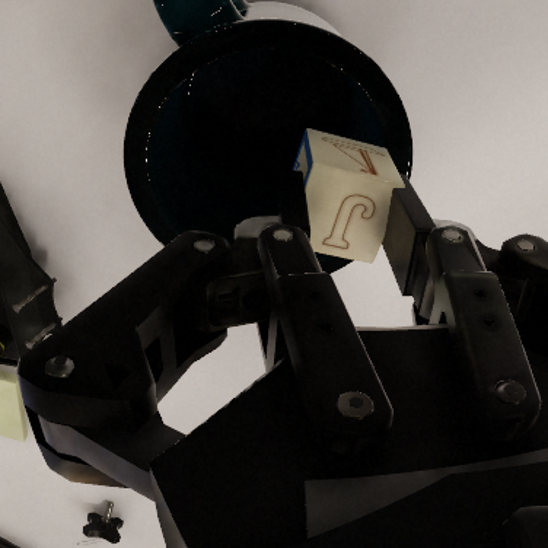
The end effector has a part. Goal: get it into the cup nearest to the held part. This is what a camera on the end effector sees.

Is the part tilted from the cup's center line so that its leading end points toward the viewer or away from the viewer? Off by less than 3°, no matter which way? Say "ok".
ok
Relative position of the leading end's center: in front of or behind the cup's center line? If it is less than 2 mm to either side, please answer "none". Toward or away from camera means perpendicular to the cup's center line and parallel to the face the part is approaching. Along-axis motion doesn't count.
behind
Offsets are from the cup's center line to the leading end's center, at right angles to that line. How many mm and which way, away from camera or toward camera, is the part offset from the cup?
6.1 mm away from the camera.
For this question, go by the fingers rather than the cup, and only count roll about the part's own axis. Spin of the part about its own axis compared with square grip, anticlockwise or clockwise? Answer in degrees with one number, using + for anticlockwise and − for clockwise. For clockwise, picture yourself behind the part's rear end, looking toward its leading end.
-13
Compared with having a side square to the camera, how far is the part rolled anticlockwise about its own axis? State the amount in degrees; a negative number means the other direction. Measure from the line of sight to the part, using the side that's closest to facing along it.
-31
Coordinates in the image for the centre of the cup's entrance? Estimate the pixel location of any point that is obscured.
[268, 168]
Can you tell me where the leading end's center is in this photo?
[334, 175]
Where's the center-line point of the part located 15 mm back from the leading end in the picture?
[339, 194]
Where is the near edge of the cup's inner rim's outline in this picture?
[246, 49]
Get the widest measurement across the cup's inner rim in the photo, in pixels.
241
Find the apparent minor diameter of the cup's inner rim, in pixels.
220
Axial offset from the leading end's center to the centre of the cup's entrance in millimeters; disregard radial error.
0.6 mm
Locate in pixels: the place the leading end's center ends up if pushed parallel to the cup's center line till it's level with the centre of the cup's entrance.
[333, 174]
